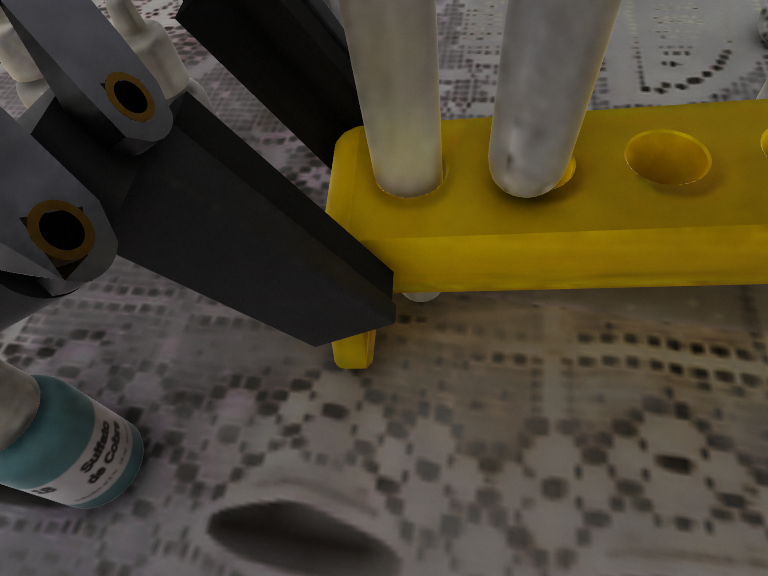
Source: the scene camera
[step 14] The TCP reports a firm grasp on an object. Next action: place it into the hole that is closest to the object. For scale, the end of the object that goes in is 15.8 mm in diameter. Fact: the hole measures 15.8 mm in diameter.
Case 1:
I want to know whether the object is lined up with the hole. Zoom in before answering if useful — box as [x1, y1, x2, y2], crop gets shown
[330, 0, 730, 400]
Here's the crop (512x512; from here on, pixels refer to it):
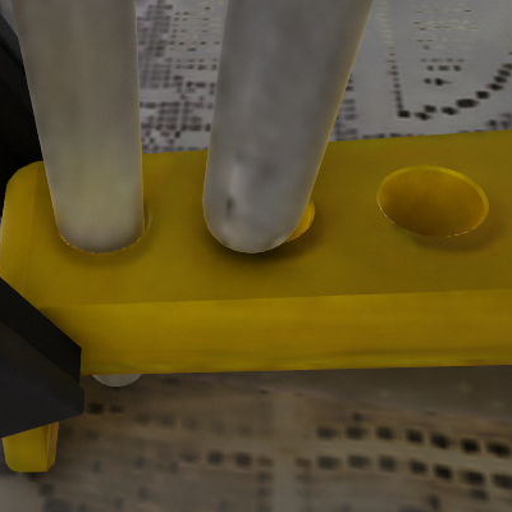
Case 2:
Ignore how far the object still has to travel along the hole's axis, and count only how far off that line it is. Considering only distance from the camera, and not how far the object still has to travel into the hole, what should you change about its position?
Move it farther from the camera
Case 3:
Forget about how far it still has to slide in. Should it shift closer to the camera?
No
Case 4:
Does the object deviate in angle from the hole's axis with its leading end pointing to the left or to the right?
left
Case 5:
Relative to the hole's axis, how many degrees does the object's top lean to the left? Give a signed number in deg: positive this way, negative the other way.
-3
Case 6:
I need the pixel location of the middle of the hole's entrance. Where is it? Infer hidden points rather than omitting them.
[262, 209]
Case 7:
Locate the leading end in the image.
[247, 228]
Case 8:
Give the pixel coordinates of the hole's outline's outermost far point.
[267, 177]
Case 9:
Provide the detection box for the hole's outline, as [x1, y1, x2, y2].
[214, 177, 311, 243]
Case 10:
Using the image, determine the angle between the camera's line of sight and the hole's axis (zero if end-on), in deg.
47°
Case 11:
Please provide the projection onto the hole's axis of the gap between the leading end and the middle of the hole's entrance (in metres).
0.0013 m
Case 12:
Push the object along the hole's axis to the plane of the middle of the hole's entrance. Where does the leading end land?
[246, 234]
